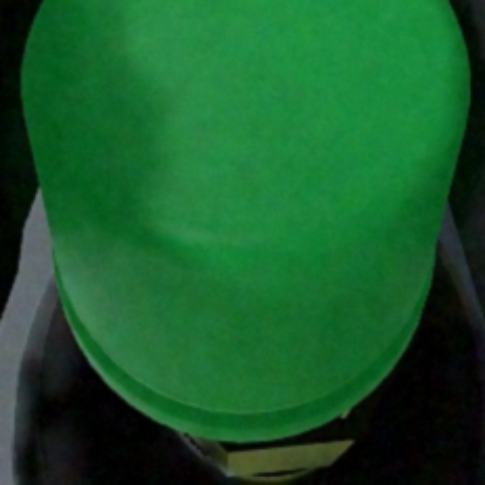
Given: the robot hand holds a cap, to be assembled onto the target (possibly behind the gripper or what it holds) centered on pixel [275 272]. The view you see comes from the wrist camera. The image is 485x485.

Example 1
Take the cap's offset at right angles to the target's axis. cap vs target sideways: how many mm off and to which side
2.7 mm, left

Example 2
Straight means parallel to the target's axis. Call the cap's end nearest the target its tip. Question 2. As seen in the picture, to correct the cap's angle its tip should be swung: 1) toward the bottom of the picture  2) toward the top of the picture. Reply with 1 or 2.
2

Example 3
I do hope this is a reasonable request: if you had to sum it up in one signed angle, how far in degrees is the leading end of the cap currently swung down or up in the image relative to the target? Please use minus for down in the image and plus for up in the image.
-9.9°

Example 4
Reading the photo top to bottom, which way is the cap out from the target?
Toward the top

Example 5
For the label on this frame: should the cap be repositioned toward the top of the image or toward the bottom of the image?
Bottom
